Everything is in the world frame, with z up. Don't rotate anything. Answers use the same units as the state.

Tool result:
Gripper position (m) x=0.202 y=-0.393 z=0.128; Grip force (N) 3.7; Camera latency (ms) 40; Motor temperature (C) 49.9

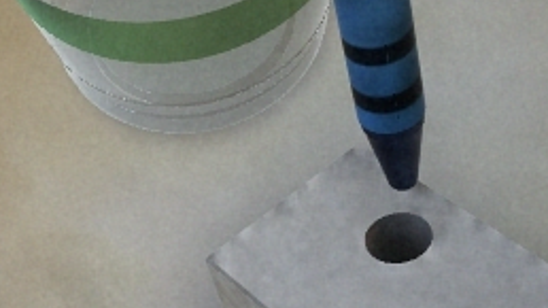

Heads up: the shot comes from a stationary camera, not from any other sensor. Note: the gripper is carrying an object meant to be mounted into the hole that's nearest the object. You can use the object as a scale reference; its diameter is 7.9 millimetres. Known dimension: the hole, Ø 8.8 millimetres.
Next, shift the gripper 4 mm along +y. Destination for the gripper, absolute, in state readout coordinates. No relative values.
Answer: x=0.202 y=-0.389 z=0.128
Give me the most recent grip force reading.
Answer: 3.7 N
